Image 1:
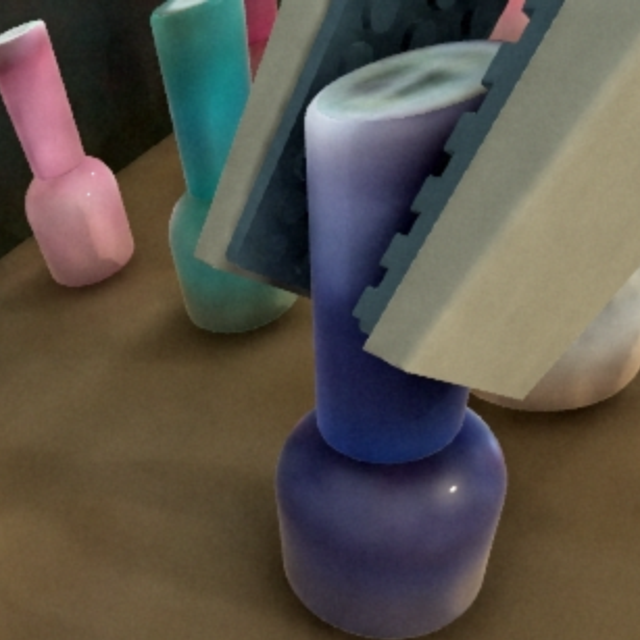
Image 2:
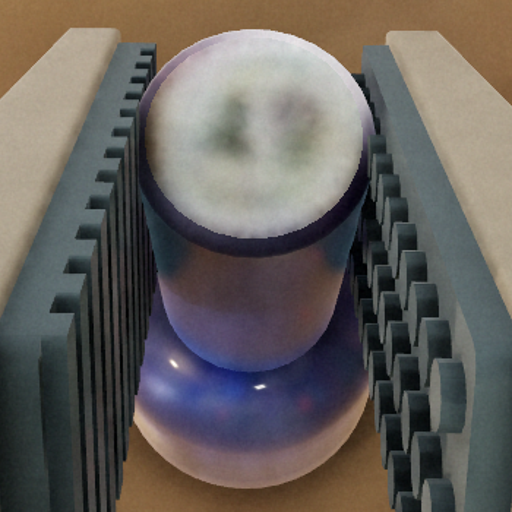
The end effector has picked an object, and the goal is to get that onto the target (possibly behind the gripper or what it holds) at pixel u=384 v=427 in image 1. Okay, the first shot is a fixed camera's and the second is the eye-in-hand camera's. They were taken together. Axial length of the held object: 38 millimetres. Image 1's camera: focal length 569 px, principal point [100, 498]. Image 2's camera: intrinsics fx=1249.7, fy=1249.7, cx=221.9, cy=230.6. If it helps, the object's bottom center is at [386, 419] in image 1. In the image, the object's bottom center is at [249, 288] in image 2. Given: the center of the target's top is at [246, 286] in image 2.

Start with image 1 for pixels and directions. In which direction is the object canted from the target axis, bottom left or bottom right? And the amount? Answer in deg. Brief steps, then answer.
Bottom at [386, 419]
30 mm back along its center line: [405, 176]
If it were straight, that would be at [401, 180]
The difference has a component of 4.4 px right
At about 12.74 px/mm, that's 4.4 / 12.74 = 0.3 mm
Its top leans asin(0.3 / 30) = 1° that way, so its bottom points left
Answer: 1 degree left

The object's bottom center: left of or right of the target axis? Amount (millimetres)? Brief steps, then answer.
Bottom at [386, 419], target at [384, 427]
Gap along the axis ≈ 0.9 mm
Pushed straight on, it lands at [385, 424]
Its miss has a component of 0.9 px right
Scale that way ≈ 8.68 px/mm
Offset = 0.9 / 8.68 = 0.1 mm
Answer: 0.1 mm right

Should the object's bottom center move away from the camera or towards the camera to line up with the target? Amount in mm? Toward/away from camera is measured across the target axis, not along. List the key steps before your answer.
Image 1: bottom at [386, 419], target at [384, 427]
Image 2: bottom at [249, 288], target at [246, 286]
Let g be the gap along the axis, d the offset away from image 1's camera, and s the offset to the right in image 1
s ≈ 0.1 mm
In image 1 it looks 1.0 mm out along the axis: 0.7 g + 0.71 d = 1.0
In image 2 it looks -0.2 mm out along the axis: 0.3 g - 0.69 d - 0.66 s = -0.2
Solving: g = 0.9 mm, d = 0.6 mm
Answer: 0.6 mm towards

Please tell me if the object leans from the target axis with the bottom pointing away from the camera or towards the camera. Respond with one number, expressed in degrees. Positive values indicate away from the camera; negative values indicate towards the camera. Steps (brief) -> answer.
Bottom at [386, 419]
30 mm back along its center line: [405, 176]
If it were straight, that would be at [401, 180]
The difference has a component of 3.1 px away from the camera
At about 5.33 px/mm, that's 3.1 / 5.33 = 0.6 mm
Its top leans asin(0.6 / 30) = 1° that way, so its bottom points towards the camera
Answer: -1
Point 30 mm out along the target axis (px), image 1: [399, 192]
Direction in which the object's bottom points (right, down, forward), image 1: [0.30, 0.63, 0.71]
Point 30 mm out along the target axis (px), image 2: [246, 165]
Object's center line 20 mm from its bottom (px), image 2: [251, 220]
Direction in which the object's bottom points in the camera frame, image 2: [0.01, 0.32, 0.95]
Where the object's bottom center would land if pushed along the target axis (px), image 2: [249, 291]
